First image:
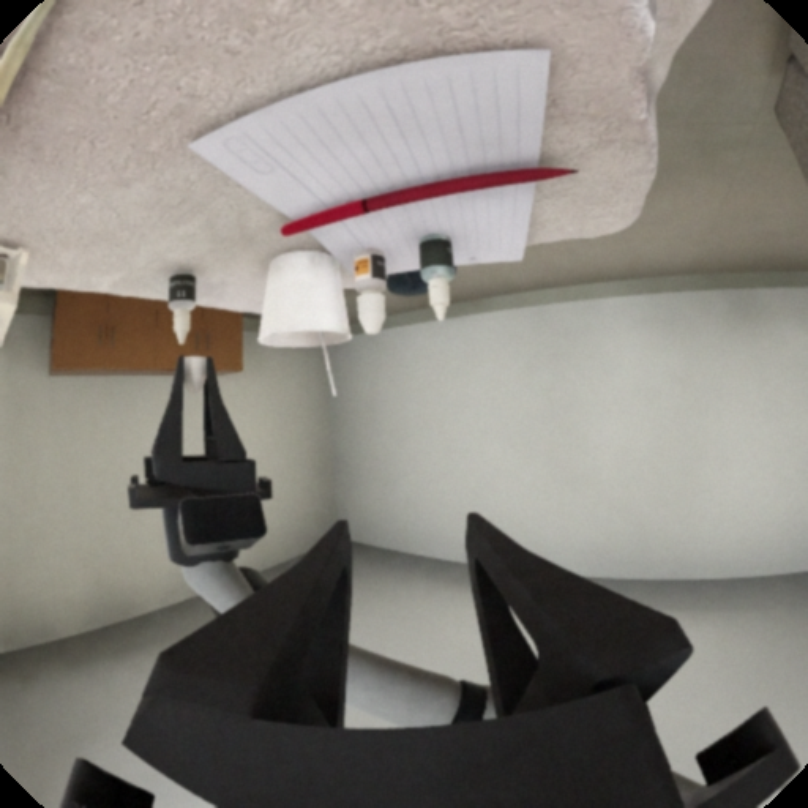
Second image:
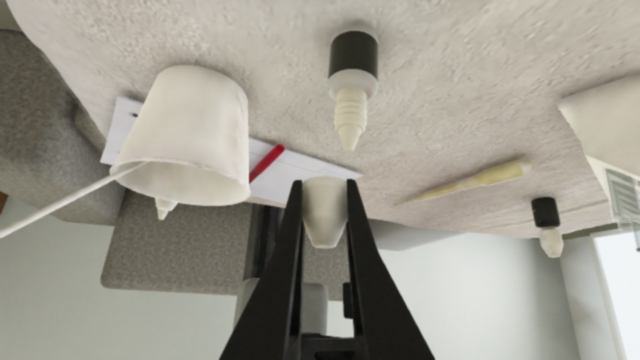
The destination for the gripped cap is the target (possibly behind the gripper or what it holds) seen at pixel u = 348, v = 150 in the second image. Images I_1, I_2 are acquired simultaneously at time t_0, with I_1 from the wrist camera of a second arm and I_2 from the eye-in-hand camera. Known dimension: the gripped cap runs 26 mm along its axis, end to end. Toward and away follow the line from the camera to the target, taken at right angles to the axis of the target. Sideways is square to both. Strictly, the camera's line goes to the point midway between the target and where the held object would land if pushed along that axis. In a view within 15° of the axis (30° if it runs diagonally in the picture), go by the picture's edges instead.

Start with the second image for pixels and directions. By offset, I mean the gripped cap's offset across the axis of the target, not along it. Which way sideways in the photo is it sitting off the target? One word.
left
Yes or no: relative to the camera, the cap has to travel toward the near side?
Yes
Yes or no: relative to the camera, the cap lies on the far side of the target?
Yes
